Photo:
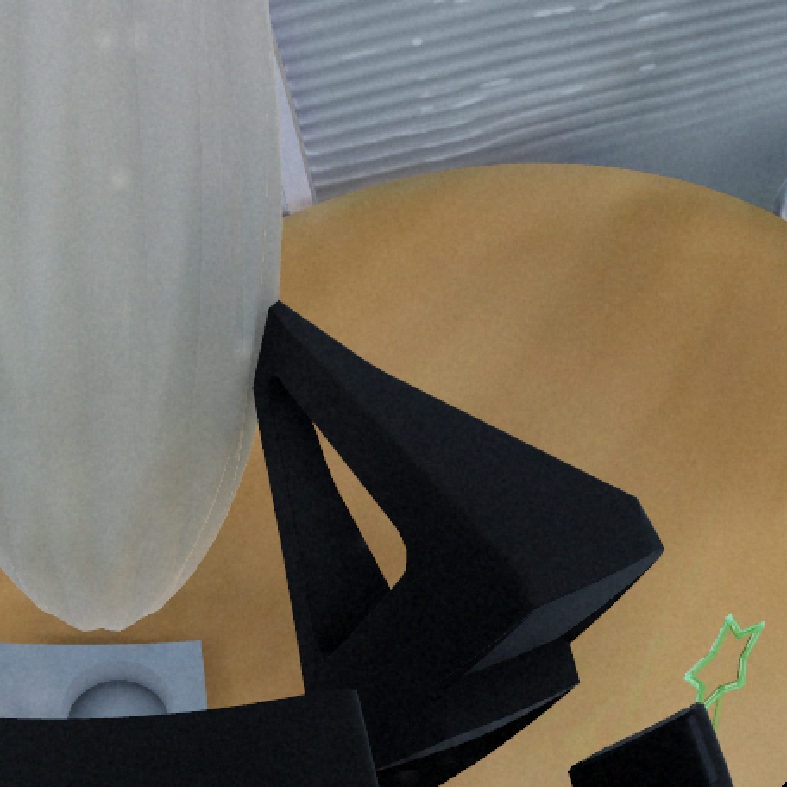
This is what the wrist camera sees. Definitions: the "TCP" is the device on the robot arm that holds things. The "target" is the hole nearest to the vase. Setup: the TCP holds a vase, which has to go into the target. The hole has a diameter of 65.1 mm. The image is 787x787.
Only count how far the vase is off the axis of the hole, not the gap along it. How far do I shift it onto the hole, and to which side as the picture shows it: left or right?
4 mm to the right
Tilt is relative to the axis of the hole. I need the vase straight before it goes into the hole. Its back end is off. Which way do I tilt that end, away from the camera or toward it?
Away from the camera.
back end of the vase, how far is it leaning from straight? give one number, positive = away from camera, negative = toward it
-10°
